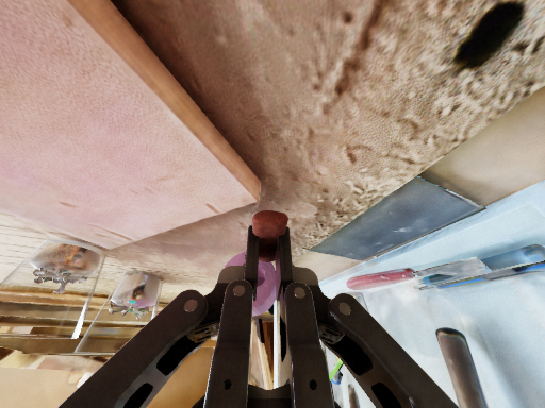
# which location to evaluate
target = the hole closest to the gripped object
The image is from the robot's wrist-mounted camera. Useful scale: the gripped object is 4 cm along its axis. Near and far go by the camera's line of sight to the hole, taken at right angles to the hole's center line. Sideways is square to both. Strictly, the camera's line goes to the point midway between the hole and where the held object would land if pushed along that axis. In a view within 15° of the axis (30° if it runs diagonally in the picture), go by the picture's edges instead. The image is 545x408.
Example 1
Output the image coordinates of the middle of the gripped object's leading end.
x=266, y=254

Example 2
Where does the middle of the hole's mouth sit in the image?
x=247, y=277

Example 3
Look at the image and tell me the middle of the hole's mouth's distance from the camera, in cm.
14.4 cm

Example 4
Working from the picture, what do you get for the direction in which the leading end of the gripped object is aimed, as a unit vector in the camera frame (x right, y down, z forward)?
[-0.08, 0.70, 0.71]

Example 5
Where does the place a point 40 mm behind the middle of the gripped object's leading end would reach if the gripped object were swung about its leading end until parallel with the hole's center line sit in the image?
x=259, y=225

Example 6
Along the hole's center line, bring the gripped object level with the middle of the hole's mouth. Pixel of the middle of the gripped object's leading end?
x=267, y=258

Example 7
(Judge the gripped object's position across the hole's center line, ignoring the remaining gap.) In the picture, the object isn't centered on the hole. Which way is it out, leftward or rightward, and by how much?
Rightward, 17.0 mm

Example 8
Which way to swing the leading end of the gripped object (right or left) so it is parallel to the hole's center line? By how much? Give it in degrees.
Right, 10°

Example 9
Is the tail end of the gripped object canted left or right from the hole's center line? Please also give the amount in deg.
Right, 10°

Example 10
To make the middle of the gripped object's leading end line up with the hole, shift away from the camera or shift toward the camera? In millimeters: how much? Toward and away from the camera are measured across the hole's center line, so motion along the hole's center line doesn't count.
Toward, 7.0 mm

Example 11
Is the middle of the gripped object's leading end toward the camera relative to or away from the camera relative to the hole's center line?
Away

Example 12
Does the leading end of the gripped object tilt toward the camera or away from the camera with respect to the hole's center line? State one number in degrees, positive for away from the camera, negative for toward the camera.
-4

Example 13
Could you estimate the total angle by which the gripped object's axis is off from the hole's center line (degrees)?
11°
